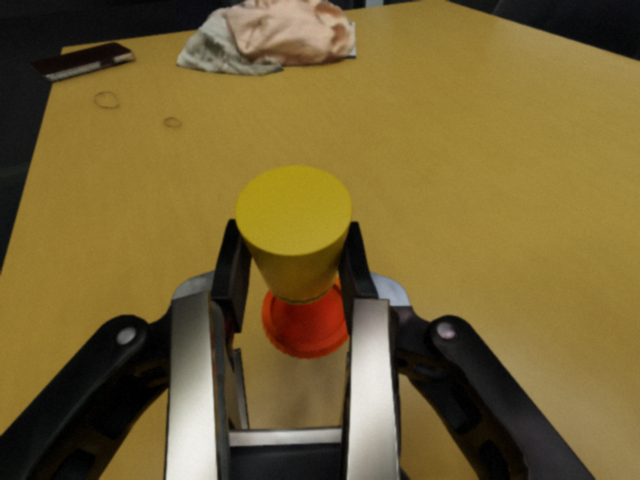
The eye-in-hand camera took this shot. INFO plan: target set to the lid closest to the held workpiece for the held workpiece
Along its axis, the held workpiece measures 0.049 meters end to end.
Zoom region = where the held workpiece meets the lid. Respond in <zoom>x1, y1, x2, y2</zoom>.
<zoom>180, 150, 420, 390</zoom>
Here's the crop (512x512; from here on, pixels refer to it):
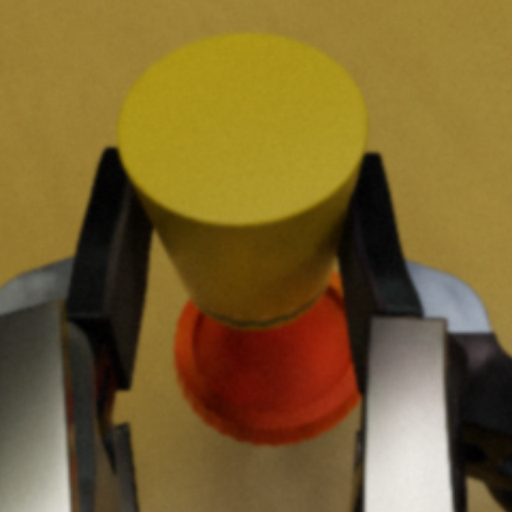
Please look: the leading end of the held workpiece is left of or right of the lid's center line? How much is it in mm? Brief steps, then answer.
Lower end at (256, 260), lid at (273, 332)
Gap along the axis ≈ 20.3 mm
Pushed straight in, it lands at (261, 308)
Its miss has a component of 10.3 px left
Scale that way ≈ 4.08 px/mm
Offset = 10.3 / 4.08 = 2.5 mm
So: Left, 2.5 mm
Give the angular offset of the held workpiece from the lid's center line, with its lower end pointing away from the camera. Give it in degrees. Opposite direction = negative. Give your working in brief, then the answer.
If it were straight, the held workpiece would be seen about 36° from end-on
It's seen about 29° from end-on
Its back end leans 36 - 29 = 7° towards the camera, so its lower end points away from the camera
So: 7
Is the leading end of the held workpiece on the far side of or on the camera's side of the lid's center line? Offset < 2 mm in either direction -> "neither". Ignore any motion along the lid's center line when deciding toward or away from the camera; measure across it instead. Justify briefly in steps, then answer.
Lower end at (256, 260), lid at (273, 332)
Gap along the axis ≈ 20.3 mm
Pushed straight in, it lands at (261, 308)
Its miss has a component of 25.3 px away from the camera
Scale that way ≈ 3.54 px/mm
Offset = 25.3 / 3.54 = 7.1 mm
So: Far side
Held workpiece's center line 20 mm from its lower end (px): (252, 212)
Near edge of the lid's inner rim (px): (280, 410)
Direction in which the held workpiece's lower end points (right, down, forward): [0.00, 0.57, 0.82]
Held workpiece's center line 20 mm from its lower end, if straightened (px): (251, 202)
